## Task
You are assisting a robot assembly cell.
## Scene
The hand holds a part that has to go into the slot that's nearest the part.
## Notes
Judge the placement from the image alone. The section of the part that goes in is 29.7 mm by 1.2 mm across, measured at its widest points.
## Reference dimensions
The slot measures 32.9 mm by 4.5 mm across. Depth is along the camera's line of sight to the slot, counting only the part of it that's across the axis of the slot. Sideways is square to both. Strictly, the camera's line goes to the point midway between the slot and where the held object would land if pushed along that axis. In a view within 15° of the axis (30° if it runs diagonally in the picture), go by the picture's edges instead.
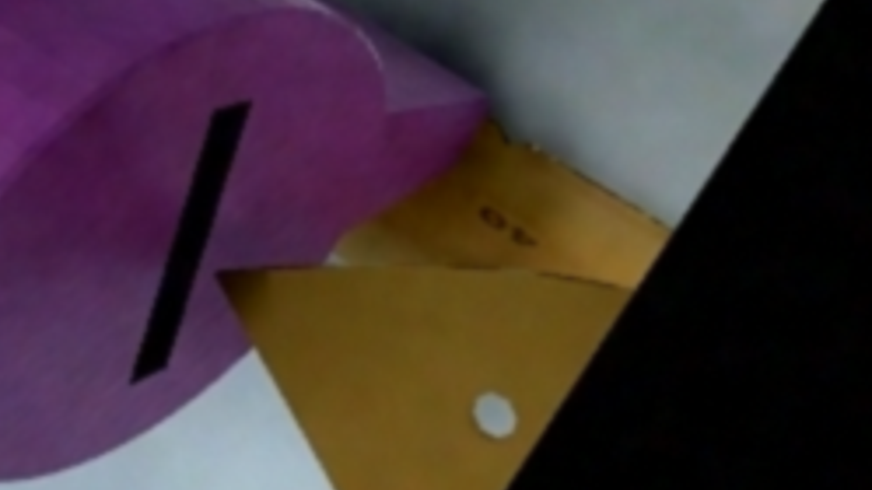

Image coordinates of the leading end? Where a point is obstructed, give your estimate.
(217, 270)

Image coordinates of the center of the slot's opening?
(188, 248)

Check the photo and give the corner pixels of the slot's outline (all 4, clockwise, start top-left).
(213, 110), (252, 99), (166, 368), (128, 387)

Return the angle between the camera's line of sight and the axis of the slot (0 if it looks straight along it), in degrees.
62°

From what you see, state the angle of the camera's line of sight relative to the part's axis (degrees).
64°

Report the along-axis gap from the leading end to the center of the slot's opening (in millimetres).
1.7 mm

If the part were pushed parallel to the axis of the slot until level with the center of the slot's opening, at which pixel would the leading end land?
(203, 261)

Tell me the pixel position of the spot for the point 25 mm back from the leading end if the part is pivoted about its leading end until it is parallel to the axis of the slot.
(435, 406)

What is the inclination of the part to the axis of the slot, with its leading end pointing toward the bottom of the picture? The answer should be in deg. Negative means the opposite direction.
-1

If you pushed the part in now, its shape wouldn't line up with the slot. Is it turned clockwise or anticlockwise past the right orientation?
It's turned clockwise past it.

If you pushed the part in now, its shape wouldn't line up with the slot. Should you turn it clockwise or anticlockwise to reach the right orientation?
Turn it anticlockwise.

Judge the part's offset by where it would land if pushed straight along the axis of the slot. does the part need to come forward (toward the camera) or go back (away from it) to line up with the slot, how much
forward, 3.9 mm
